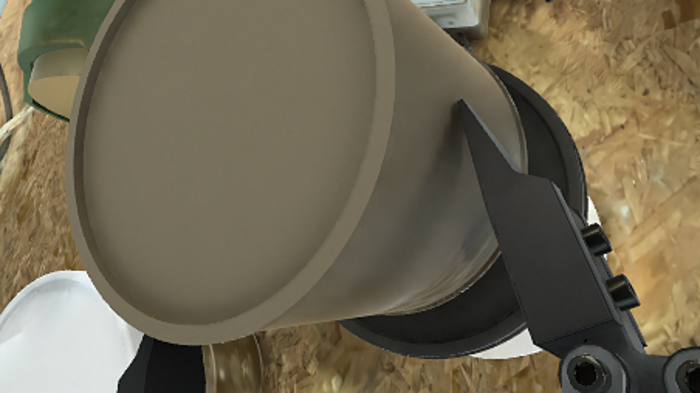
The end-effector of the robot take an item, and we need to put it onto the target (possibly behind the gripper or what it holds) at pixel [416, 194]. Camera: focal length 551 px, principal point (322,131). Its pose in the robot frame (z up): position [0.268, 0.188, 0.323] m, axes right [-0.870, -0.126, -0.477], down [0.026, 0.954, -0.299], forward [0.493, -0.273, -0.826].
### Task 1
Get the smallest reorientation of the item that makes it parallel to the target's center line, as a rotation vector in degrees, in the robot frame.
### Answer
[6, -5, 0]
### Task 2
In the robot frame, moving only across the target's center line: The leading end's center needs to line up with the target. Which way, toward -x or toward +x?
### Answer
-x
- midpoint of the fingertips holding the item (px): (296,159)
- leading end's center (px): (382,167)
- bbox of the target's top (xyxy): [296, 66, 567, 342]
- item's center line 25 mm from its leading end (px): (347,156)
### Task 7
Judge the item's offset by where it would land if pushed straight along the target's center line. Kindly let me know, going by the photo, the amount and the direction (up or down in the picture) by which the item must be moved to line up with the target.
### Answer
Down, 7.3 mm
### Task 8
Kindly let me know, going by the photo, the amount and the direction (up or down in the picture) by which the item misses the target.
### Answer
Up, 7.3 mm
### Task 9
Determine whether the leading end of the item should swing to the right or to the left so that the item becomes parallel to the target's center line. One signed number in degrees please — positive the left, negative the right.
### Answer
6
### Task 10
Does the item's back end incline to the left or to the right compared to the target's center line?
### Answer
left
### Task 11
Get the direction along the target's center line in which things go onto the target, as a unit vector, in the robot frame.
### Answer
[0.00, 0.00, -1.00]
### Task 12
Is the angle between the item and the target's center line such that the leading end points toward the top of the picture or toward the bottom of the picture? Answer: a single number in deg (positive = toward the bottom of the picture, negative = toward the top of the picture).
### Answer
-5
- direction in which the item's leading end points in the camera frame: [0.56, 0.20, 0.80]
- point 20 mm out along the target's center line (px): (398,182)
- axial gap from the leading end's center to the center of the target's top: 17.9 mm
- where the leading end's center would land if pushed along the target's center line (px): (399,178)
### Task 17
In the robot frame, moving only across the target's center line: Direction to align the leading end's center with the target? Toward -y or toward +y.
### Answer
+y
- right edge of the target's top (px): (567,176)
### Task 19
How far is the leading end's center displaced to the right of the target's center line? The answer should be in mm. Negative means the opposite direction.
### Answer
-6.8
